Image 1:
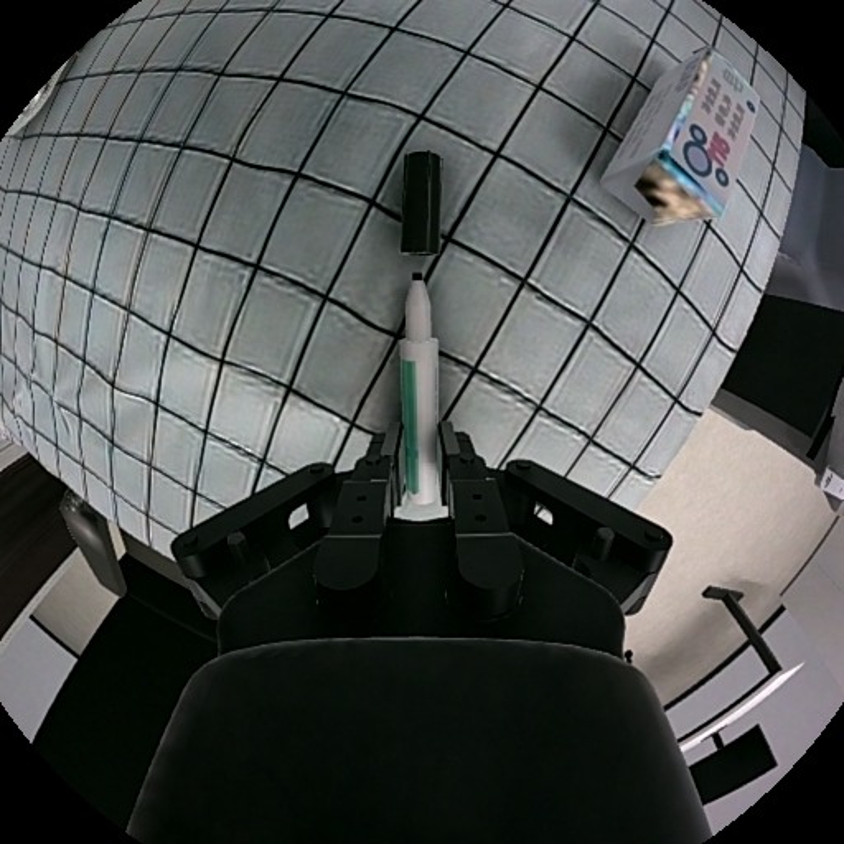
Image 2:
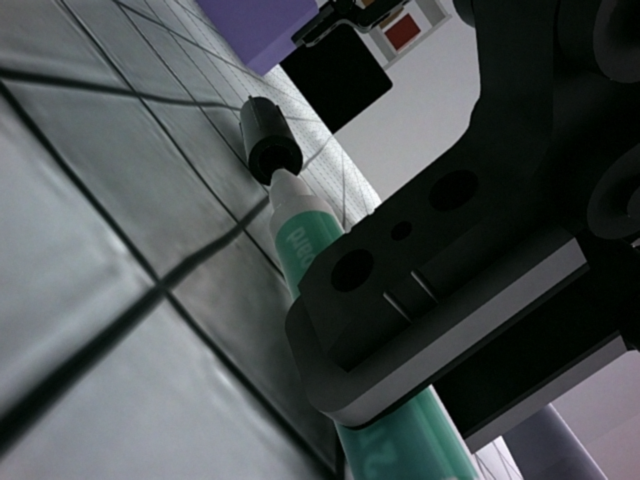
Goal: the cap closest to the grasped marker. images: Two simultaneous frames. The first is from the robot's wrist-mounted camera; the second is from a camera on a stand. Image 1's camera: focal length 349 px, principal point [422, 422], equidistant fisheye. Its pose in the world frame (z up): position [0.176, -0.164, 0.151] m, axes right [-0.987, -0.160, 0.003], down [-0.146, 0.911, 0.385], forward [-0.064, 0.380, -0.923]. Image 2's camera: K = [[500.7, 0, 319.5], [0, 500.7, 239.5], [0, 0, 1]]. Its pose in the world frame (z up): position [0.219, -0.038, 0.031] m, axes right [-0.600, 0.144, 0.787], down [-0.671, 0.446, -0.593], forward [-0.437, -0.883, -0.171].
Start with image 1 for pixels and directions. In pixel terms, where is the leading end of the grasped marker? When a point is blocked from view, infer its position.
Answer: [417, 272]
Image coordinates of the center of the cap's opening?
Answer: [419, 254]
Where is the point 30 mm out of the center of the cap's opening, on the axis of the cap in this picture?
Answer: [417, 328]
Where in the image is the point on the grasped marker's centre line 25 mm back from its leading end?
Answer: [418, 334]
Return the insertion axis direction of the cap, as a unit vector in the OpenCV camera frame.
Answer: [0.04, -0.92, -0.39]
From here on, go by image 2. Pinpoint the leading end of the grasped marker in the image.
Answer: [278, 171]
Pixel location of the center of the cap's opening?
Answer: [276, 162]
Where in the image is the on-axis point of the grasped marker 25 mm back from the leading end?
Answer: [299, 218]
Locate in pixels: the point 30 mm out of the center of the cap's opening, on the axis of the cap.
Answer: [294, 212]
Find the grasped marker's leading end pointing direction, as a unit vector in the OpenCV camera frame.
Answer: [-0.26, -0.55, 0.79]
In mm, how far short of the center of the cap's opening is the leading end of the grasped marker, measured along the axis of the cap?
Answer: 7.6 mm
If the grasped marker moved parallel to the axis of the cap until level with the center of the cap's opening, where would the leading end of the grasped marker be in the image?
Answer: [274, 160]
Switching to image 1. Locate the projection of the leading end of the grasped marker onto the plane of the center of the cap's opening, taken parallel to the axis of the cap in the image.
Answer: [418, 254]
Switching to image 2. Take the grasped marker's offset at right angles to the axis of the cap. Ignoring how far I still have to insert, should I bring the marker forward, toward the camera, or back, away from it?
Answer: I should bring it back.
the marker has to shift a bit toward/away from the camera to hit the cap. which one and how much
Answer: away, 0.7 mm
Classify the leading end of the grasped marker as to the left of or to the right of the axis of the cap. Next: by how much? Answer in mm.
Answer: 0.3 mm left
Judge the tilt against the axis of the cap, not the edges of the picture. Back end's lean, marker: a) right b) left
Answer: a
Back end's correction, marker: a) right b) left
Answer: b
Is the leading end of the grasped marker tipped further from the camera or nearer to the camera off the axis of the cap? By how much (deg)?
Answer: 3 degrees nearer
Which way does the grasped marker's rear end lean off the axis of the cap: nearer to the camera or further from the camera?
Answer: further
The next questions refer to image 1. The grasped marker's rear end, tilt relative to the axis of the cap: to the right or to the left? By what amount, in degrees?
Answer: 3 degrees right
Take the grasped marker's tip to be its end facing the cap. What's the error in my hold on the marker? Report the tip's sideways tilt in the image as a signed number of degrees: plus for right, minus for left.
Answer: -3°
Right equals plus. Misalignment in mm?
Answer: -0.8 mm
